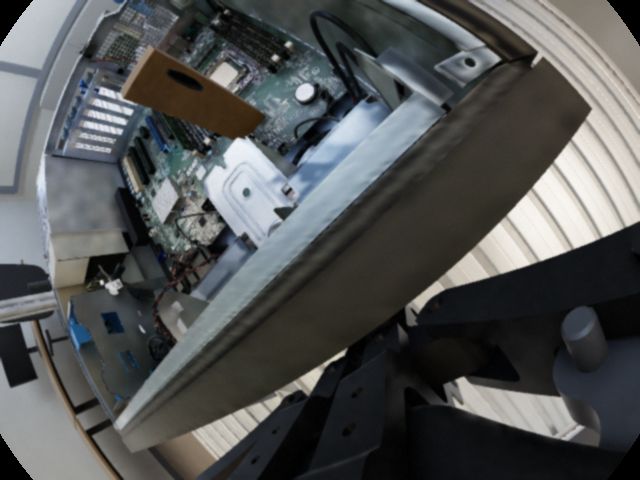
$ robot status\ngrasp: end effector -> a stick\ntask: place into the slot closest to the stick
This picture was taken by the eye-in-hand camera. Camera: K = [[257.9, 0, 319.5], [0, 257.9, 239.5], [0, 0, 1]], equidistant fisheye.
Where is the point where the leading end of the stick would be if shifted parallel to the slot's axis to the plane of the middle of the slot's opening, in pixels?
(182,84)
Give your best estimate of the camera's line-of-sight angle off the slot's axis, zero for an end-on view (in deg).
33
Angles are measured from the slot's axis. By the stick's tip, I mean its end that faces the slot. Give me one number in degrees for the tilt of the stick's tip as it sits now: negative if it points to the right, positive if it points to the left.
+3°
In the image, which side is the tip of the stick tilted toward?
Left
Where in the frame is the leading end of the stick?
(287,207)
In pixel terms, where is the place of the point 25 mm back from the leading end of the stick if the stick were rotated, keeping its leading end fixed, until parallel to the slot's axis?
(321,247)
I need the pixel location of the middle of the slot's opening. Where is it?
(185,80)
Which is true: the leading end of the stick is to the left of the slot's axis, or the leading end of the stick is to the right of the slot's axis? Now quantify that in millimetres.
3.8 mm left
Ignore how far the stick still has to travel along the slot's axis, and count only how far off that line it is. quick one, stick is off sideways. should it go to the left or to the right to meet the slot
to the right
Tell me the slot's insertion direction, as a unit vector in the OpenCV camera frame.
[-0.64, -0.74, 0.19]
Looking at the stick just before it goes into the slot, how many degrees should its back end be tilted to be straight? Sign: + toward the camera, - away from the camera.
+7°
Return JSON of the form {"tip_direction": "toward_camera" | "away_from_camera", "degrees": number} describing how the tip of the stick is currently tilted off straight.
{"tip_direction": "toward_camera", "degrees": 7}
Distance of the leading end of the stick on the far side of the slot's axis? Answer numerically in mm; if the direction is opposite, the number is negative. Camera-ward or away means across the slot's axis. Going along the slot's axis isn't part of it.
+0.5
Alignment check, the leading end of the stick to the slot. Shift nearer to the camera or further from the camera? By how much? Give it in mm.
0.5 mm nearer
